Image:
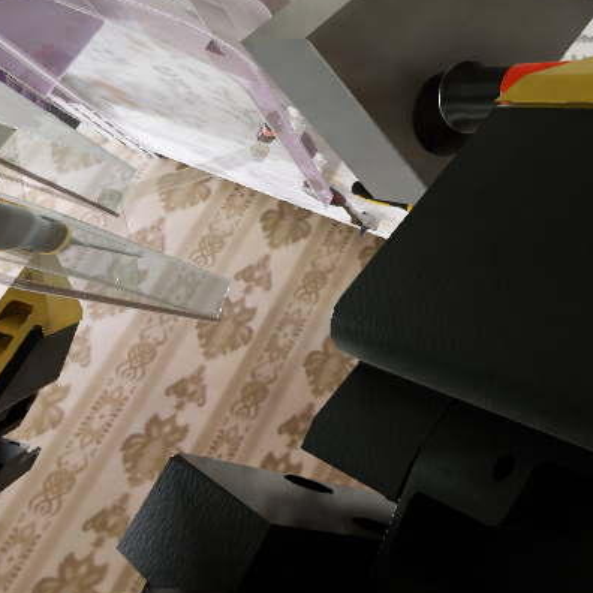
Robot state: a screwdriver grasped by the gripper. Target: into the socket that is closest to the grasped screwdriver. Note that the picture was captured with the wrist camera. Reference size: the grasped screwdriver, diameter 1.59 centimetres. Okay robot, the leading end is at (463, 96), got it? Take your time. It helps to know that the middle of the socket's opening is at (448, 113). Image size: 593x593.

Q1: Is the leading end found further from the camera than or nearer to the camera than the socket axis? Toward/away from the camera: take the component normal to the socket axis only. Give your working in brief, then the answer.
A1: Leading end at (463, 96), socket at (448, 113)
Gap along the axis ≈ 8.4 mm
Pushed straight in, it lands at (439, 96)
Its miss has a component of 11.1 px nearer to the camera
Scale that way ≈ 3.58 px/mm
Offset = 11.1 / 3.58 = 3.1 mm
Answer: Nearer

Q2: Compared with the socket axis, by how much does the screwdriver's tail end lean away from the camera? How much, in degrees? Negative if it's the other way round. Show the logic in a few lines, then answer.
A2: If it were straight, the screwdriver would be seen about 39° from end-on
It's seen about 42° from end-on
Its tail end leans 42 - 39 = 3° further from the camera, so its leading end points nearer to the camera
Answer: 3

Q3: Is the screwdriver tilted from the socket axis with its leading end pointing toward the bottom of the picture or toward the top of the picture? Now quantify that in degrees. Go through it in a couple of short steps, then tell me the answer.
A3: Leading end at (463, 96)
10 mm back along its center line: (496, 94)
If it were straight, that would be at (494, 97)
The difference has a component of 3.3 px toward the top of the picture
At about 4.73 px/mm, that's 3.3 / 4.73 = 0.7 mm
Its tail end leans asin(0.7 / 10) = 4° that way, so its leading end points toward the bottom of the picture
Answer: Down, 4 deg

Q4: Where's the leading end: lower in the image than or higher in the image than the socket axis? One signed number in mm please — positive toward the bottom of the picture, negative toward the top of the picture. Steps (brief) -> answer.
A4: Leading end at (463, 96), socket at (448, 113)
Gap along the axis ≈ 8.4 mm
Pushed straight in, it lands at (439, 96)
Its miss has a component of 16.6 px toward the top of the picture
Scale that way ≈ 4.44 px/mm
Offset = 16.6 / 4.44 = 3.7 mm
Answer: -3.7

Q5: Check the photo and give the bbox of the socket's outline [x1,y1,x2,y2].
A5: [412, 70, 482, 156]

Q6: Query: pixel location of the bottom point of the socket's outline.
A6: (444, 156)

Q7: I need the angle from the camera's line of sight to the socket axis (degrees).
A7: 38 deg

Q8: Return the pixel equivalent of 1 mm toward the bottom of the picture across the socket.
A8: 4.4

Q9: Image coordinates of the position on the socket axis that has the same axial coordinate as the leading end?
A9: (473, 114)
